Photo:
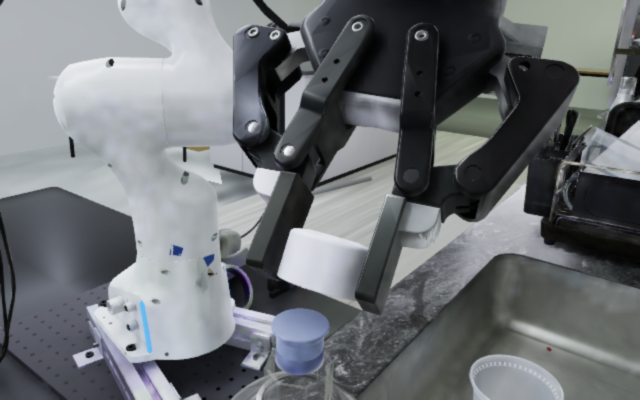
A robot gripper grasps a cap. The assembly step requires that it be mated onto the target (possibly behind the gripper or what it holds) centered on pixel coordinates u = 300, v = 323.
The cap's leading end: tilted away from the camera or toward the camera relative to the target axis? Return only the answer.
Toward

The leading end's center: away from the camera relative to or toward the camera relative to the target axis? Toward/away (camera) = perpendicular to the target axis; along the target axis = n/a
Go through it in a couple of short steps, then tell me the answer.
Leading end at [320, 287], target at [300, 323]
Gap along the axis ≈ 11.6 mm
Pushed straight on, it lands at [319, 315]
Its miss has a component of 8.3 px away from the camera
Scale that way ≈ 1.58 px/mm
Offset = 8.3 / 1.58 = 5.3 mm
=> Away

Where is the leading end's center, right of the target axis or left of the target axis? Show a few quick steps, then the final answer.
Leading end at [320, 287], target at [300, 323]
Gap along the axis ≈ 11.6 mm
Pushed straight on, it lands at [319, 315]
Its miss has a component of 18.9 px right
Scale that way ≈ 2.79 px/mm
Offset = 18.9 / 2.79 = 6.8 mm
=> Right
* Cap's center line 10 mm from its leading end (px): [327, 260]
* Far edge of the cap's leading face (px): [315, 281]
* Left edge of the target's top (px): [270, 323]
